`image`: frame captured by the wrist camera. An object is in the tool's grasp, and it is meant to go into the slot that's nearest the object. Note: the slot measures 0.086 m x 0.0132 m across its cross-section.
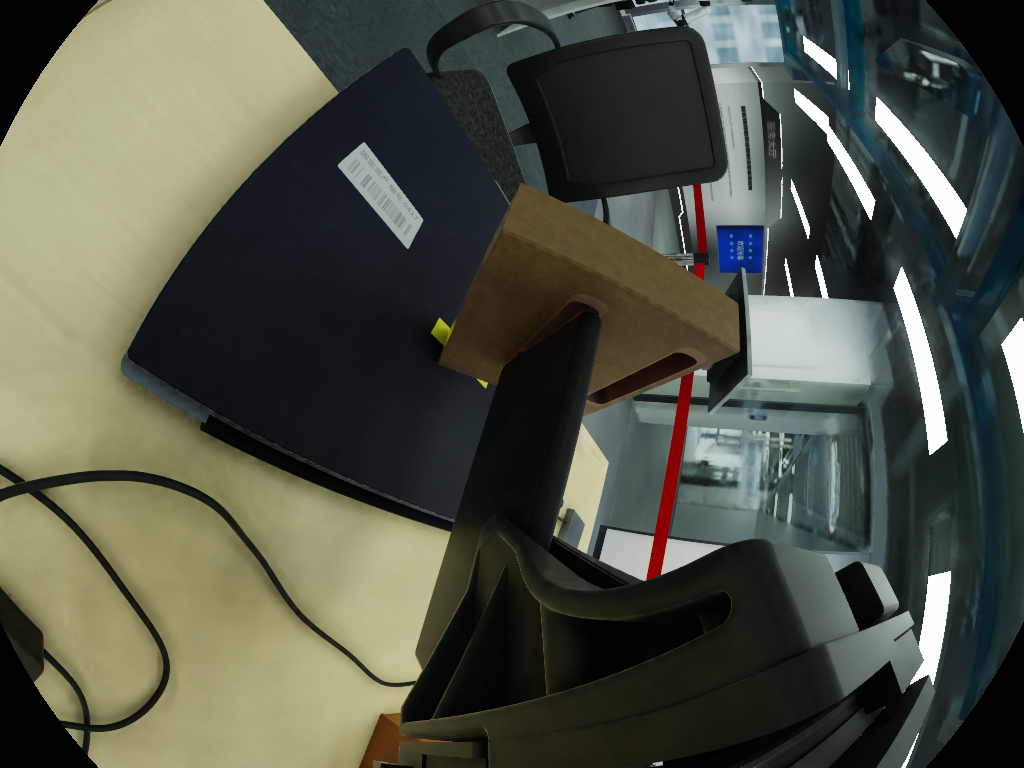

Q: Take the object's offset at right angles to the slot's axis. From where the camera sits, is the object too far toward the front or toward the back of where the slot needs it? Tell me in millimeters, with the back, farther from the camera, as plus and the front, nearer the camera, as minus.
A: -3 mm

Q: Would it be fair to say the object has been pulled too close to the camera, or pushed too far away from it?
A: pulled

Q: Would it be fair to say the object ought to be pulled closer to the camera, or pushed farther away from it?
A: pushed

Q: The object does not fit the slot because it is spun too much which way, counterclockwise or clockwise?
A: clockwise

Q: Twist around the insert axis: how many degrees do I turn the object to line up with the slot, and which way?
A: 5°, counterclockwise
